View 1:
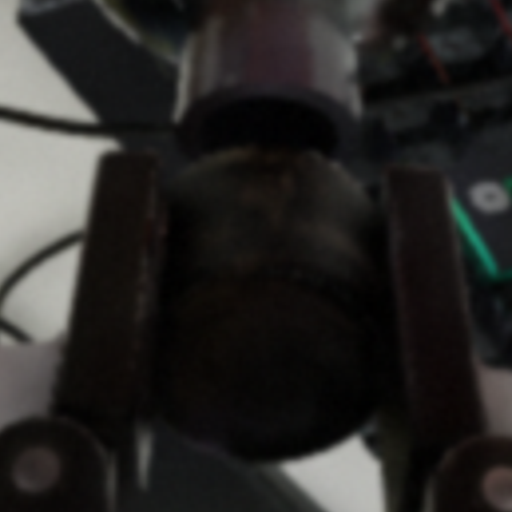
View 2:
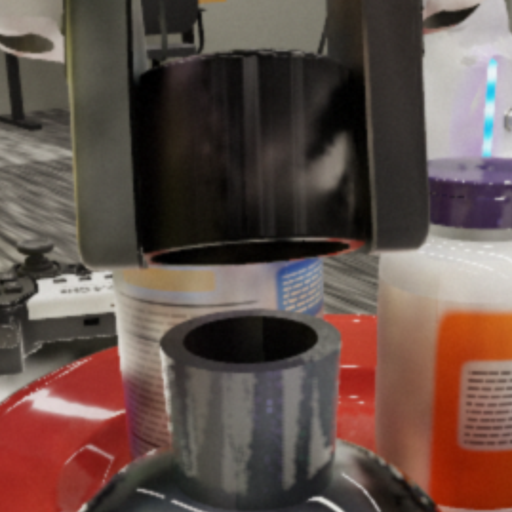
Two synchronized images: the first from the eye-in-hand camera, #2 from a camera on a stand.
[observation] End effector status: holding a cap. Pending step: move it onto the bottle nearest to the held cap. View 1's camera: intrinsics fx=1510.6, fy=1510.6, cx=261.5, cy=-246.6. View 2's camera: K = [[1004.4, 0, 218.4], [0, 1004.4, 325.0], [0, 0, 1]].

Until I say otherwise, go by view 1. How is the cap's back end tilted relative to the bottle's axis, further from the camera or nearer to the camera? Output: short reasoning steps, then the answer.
If it were straight, the cap would be seen about 60° from end-on
It's seen about 38° from end-on
Its back end leans 60 - 38 = 22° nearer to the camera, so its leading end points further from the camera
So: Nearer

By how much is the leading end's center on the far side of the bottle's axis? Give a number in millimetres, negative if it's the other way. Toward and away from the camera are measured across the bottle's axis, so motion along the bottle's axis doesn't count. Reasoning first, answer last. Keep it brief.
View 1: leading end at (264, 241), bottle at (268, 137)
View 2: leading end at (250, 254), bottle at (250, 337)
Let g be the gap along the axis, d the offset away from view 1's camera, and s the offset to the right in view 1
s ≈ 0.0 mm
In view 1 it looks 11.5 mm out along the axis: 0.83 g + 0.56 d = 11.5
In view 2 it looks 9.7 mm out along the axis: 0.94 g - 0.35 d + 0.04 s = 9.7
Solving: g = 11.6 mm, d = 3.4 mm
So: 3.4
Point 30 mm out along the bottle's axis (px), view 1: (261, 384)
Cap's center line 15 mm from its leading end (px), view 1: (264, 334)
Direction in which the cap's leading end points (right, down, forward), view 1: [0.01, -0.35, 0.94]
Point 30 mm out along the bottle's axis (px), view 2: (241, 88)
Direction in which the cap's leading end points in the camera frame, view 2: [0.06, 1.00, -0.03]
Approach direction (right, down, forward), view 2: [0.04, 0.94, 0.33]
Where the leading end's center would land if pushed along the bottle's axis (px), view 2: (253, 347)
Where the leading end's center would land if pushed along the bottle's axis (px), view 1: (267, 154)

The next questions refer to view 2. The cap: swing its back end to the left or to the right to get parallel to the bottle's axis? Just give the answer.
Right

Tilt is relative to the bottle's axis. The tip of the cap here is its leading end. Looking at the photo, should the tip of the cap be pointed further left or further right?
It should be pointed further left.

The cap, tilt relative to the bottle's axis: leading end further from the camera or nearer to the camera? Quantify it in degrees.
21 deg nearer

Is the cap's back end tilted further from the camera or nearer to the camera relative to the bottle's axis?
Further
